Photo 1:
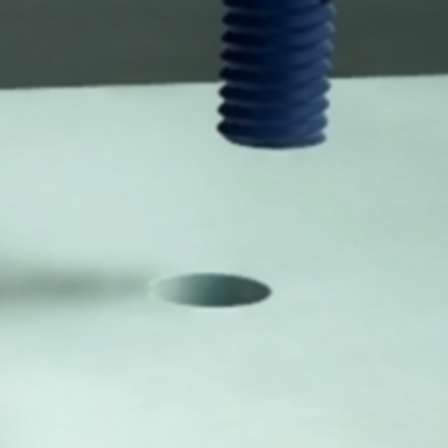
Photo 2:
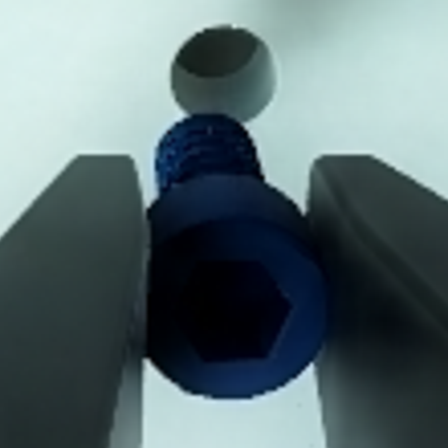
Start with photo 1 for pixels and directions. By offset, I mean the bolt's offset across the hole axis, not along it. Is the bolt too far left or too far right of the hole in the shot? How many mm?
Right, 3.9 mm
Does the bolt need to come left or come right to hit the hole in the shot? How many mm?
Left, 3.9 mm
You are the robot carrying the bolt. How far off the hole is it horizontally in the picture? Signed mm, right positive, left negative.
+3.9 mm
